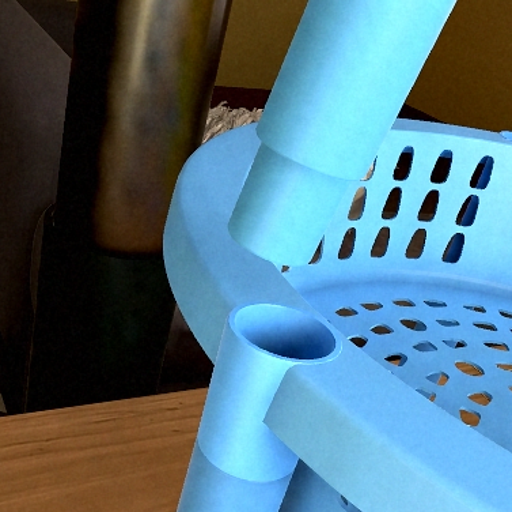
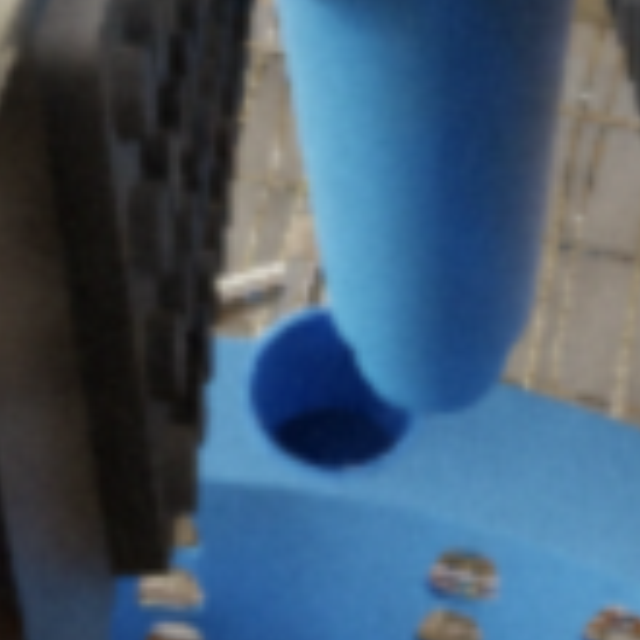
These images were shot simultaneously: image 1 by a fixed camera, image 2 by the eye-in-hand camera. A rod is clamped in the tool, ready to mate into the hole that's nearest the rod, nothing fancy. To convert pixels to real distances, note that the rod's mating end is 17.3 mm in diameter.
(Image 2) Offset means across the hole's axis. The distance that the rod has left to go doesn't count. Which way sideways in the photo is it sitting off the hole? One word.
right
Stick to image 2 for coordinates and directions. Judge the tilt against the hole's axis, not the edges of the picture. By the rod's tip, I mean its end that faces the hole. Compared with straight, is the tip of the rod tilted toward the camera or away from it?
The tip is tilted 8° away from the camera.
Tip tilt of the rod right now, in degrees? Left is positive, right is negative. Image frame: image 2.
-4°
